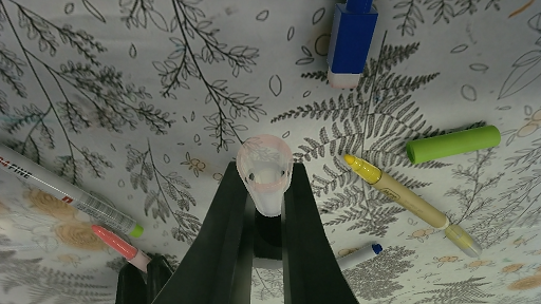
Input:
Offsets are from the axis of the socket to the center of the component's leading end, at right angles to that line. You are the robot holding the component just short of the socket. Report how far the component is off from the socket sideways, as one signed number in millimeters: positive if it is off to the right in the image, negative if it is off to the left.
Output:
-3 mm

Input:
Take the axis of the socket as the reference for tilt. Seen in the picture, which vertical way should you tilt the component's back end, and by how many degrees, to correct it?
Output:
Up, 5°

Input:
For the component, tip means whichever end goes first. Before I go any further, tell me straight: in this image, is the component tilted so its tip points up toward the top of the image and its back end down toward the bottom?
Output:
Yes

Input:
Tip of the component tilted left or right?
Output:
Right

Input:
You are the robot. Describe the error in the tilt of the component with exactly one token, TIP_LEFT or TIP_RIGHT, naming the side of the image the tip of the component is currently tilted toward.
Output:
TIP_RIGHT

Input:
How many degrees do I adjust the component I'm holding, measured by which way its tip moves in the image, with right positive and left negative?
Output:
-12°

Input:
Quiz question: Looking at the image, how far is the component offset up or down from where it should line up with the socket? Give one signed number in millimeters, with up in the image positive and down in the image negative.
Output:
+6 mm
